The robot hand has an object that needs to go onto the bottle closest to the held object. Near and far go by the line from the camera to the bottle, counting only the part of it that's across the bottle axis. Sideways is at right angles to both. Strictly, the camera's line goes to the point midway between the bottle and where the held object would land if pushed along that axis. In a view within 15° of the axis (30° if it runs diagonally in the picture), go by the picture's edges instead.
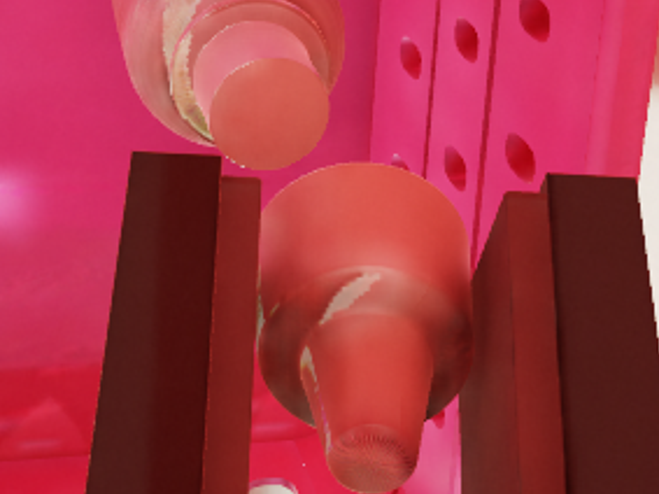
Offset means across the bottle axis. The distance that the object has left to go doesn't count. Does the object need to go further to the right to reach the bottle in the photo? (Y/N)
N
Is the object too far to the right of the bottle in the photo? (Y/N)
Y
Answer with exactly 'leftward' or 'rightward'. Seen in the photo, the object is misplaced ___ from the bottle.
rightward
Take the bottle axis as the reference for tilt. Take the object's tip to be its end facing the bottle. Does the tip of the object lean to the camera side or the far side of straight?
It leans to the camera side, by 3°.
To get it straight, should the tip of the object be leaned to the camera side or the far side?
Lean it 3° to the far side.
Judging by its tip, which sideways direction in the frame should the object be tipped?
Left
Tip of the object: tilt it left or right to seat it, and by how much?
Left by 13°
